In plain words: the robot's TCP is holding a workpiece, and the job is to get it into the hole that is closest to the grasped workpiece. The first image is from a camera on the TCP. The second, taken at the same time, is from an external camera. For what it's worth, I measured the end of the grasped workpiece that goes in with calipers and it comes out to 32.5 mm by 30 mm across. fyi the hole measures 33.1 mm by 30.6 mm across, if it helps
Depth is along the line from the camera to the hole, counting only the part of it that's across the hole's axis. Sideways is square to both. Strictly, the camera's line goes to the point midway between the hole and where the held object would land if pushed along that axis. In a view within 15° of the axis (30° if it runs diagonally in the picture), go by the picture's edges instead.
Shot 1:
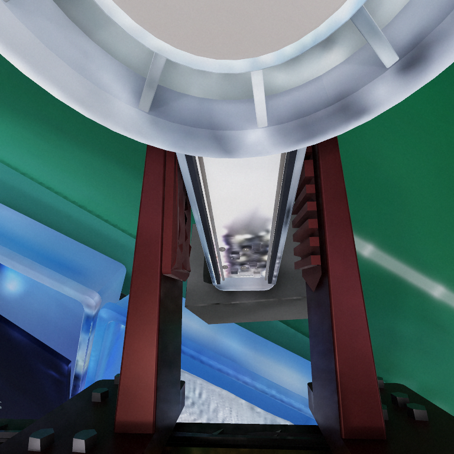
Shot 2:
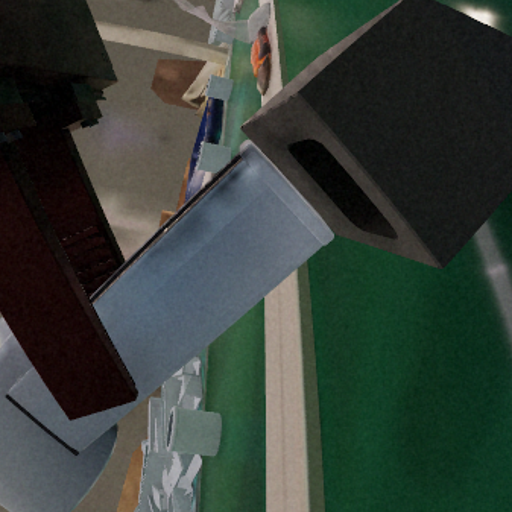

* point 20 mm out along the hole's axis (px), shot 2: (285, 243)
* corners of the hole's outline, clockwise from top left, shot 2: (283, 145), (316, 136), (405, 242), (356, 229)
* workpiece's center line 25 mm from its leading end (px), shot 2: (223, 245)
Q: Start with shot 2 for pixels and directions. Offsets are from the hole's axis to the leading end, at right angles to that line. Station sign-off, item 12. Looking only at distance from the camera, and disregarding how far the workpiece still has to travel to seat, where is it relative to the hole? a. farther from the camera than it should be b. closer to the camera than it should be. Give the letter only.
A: a
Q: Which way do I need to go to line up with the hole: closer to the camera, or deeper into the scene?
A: Closer to the camera.
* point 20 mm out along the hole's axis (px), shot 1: (219, 235)
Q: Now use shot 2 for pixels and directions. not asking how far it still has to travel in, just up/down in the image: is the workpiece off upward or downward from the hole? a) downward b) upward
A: b
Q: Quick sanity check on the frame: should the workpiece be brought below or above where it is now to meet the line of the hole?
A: Below
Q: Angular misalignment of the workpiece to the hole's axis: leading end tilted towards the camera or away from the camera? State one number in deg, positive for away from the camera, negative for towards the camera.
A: -12
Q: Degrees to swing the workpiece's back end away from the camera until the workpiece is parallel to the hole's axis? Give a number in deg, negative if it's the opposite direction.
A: -12
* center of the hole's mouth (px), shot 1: (230, 253)
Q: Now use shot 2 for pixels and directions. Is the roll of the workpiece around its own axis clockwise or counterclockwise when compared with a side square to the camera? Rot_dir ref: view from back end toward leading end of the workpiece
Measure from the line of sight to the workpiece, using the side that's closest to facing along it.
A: clockwise
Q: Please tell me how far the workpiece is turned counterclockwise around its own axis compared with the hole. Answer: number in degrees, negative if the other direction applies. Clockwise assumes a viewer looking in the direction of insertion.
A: 0
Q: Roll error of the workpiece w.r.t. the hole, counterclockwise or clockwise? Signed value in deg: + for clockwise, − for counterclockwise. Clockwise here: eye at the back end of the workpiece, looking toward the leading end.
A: 0
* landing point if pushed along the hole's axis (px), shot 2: (308, 166)
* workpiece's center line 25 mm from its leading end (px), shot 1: (242, 234)
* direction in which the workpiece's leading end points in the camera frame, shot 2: [0.73, -0.66, -0.19]
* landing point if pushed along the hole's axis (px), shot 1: (246, 266)
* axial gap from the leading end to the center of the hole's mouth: 7 mm
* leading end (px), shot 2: (290, 184)
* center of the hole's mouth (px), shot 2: (339, 189)
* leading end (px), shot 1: (243, 260)
